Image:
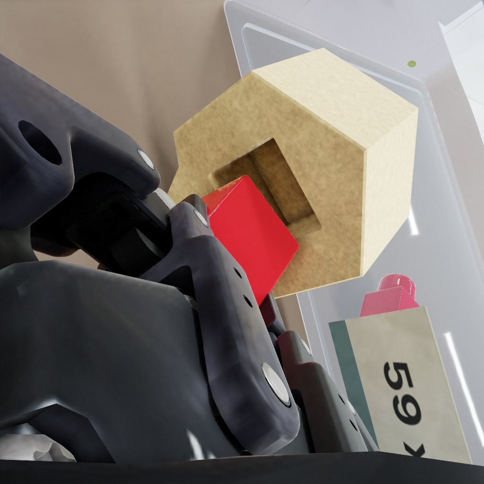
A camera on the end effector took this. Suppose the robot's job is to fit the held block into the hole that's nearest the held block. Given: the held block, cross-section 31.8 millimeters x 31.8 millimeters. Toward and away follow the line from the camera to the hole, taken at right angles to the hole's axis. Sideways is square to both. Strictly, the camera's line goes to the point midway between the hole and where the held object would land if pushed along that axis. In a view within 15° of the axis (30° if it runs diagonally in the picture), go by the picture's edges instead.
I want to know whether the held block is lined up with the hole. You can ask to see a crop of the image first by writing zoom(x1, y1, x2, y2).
zoom(140, 90, 380, 330)
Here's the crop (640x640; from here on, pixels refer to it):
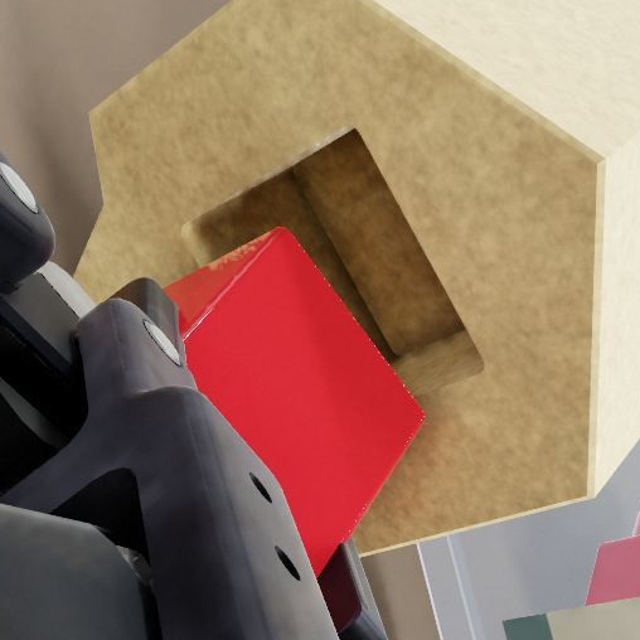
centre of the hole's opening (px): x=323, y=295
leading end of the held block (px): x=277, y=357
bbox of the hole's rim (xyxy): [177, 121, 488, 439]
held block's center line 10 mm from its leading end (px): x=240, y=402
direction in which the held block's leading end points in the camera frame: [0.48, -0.61, 0.63]
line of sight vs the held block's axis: 48.8°
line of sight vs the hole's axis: 40.3°
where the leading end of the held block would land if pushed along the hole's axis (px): x=308, y=334

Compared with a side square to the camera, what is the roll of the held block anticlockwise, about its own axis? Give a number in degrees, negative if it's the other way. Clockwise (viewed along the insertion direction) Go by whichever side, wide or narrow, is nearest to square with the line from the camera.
-19.5

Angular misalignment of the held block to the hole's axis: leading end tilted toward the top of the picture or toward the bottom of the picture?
up

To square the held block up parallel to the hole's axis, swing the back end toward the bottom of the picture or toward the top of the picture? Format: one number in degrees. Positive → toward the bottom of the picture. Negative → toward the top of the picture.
-10.9

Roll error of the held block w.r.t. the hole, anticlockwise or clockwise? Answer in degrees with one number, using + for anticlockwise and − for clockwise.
-0.4

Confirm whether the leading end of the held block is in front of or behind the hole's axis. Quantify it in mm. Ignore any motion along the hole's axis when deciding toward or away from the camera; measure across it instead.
behind, 6.4 mm

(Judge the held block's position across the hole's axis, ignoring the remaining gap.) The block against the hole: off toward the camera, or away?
away

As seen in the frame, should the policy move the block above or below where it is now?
Above
